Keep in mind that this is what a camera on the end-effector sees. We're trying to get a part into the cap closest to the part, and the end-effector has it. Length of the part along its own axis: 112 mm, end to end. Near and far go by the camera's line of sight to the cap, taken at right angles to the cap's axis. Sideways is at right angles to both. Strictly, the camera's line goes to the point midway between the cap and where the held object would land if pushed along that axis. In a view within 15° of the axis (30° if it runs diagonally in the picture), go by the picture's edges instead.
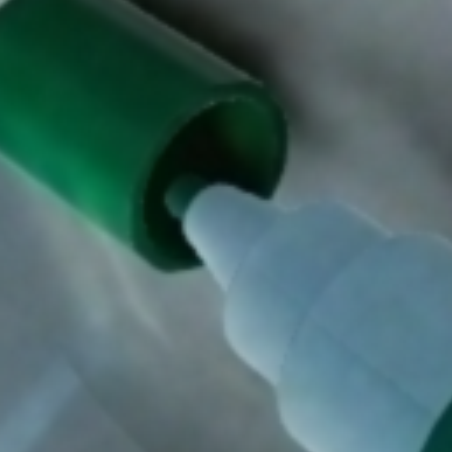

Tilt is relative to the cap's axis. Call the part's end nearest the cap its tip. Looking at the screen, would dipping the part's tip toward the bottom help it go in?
Yes
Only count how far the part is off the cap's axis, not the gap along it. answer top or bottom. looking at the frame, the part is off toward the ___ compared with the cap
bottom
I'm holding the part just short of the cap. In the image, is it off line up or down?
down
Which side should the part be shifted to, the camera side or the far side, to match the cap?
The far side, 3.8 mm.
